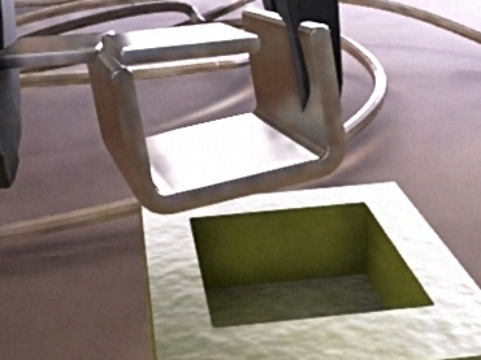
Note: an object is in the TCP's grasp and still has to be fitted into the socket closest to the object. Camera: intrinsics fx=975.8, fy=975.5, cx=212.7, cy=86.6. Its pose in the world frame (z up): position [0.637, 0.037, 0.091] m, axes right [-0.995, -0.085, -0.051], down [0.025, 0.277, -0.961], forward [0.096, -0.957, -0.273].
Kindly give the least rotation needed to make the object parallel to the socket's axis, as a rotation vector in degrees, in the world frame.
[-4, -8, 0]

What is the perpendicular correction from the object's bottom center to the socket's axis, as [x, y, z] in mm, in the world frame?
[-10.3, 0.0, 0.0]

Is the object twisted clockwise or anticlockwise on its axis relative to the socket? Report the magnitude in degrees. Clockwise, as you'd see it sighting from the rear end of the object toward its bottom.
Anticlockwise, 7.5°

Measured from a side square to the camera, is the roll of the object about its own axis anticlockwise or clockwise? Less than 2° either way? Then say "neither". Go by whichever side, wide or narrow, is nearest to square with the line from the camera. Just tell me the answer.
Anticlockwise

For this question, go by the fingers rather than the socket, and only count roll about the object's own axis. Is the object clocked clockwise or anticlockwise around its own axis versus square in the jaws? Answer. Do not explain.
Anticlockwise

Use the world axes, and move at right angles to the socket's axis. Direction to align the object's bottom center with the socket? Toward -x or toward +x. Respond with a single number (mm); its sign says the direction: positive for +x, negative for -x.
-10.3

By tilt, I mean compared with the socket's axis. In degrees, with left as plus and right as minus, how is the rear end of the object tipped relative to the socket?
+7.3°

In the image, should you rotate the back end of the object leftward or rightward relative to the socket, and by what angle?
Rightward, 7.3°

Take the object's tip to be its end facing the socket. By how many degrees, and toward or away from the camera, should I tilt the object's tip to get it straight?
4.9 degrees, away from the camera.

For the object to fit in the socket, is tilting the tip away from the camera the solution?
Yes

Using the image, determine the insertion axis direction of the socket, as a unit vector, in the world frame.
[0.00, 0.00, -1.00]

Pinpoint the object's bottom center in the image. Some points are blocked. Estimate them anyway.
(217, 166)

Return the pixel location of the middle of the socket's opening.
(298, 256)

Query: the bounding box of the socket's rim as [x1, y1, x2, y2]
[188, 201, 435, 328]

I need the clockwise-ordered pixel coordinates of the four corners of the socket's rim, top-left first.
(188, 217), (364, 201), (435, 305), (212, 328)

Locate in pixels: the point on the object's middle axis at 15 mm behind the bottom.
(197, 56)

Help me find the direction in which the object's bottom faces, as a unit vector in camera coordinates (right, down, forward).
[0.18, 0.97, 0.18]

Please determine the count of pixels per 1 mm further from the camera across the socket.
3.3

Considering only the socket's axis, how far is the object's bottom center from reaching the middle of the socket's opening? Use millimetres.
13.1 mm

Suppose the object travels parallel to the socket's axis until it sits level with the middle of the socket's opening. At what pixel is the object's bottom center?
(222, 257)
